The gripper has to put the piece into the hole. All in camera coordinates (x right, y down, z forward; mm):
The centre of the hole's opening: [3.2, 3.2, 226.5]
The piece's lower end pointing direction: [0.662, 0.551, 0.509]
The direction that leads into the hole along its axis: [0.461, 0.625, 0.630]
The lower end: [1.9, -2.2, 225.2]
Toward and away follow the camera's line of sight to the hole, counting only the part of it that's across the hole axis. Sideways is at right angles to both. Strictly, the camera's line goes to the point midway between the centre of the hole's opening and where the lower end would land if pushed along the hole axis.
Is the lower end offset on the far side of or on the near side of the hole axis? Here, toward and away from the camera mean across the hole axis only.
far side

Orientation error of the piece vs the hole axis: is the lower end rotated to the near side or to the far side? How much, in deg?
near side, 8 deg

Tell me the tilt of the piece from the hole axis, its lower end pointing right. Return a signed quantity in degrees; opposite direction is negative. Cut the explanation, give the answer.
12
